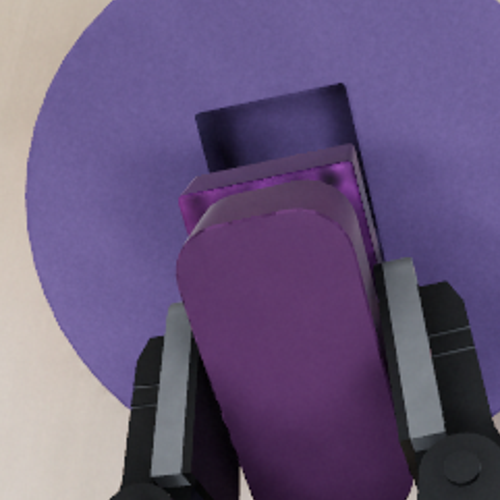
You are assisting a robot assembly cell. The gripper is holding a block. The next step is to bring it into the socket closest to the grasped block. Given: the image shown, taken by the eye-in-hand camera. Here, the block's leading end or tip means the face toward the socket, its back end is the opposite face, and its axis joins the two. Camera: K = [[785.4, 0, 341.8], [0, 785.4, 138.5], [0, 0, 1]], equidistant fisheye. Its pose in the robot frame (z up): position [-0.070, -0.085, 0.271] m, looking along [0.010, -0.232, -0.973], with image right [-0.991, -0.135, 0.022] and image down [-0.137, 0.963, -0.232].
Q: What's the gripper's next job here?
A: Shift the block 5.8 mm left and 2.7 mm toward the camera. Then slide it straight in.
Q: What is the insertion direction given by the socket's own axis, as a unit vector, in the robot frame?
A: [0.00, -0.43, -0.90]
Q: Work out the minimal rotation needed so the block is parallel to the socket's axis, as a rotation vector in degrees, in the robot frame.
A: [0, 0, 0]
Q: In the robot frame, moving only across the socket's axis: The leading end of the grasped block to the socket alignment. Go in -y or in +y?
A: -y
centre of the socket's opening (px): [301, 234]
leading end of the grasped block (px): [312, 307]
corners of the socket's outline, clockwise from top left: [193, 114], [345, 80], [403, 343], [263, 368]
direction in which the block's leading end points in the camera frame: [0.03, -0.21, 0.98]
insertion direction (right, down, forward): [0.04, -0.20, 0.98]
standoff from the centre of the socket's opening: 34.1 mm
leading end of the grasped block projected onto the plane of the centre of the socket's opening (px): [323, 249]
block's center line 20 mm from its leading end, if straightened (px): [304, 353]
